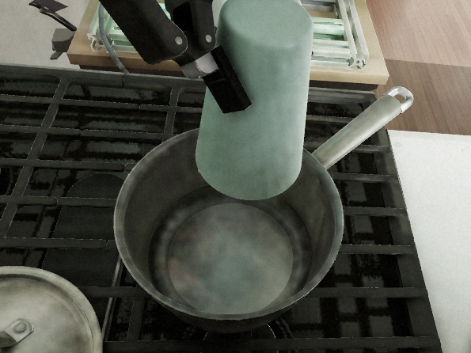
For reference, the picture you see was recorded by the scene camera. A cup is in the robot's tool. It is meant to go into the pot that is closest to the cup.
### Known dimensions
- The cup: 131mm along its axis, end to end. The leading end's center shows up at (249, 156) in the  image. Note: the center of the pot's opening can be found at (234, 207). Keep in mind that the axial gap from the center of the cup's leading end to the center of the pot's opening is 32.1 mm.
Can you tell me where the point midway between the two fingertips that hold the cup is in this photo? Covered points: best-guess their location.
(274, 90)
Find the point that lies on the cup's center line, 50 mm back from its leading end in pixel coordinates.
(254, 114)
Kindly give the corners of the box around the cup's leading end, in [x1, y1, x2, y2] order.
[195, 118, 301, 200]
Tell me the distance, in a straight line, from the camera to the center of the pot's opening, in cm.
34.6 cm
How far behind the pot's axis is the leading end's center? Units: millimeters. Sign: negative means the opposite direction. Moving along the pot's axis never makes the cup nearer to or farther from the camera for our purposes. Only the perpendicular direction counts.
31
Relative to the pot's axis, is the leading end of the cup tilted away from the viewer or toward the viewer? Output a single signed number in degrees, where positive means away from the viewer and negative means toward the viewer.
0.8
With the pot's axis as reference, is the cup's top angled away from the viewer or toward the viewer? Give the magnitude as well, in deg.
Toward, 0.8°
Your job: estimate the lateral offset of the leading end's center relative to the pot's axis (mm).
33 mm
